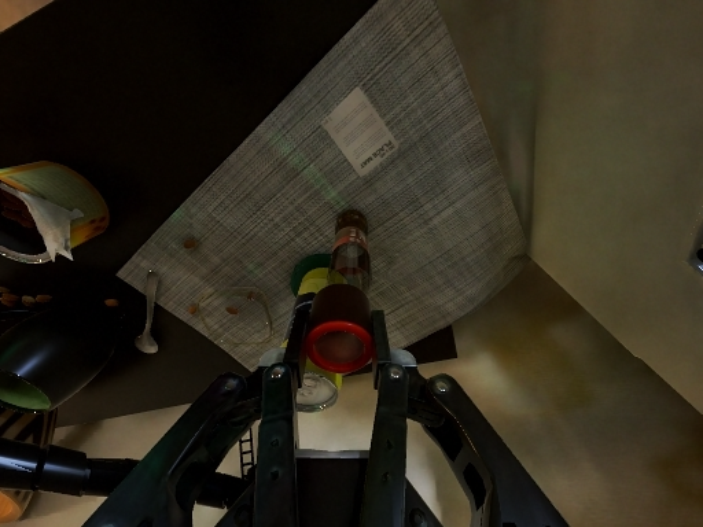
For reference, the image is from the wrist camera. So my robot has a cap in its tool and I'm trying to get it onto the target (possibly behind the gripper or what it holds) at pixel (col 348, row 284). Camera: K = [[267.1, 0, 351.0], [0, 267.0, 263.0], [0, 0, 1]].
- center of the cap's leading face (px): (341, 307)
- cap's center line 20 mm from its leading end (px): (339, 329)
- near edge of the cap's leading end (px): (343, 283)
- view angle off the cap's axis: 38°

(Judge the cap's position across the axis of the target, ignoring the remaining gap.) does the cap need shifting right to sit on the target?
yes

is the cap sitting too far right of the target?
no

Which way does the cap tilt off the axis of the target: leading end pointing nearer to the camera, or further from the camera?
further

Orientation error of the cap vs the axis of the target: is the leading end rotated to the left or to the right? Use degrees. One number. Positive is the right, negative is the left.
-1
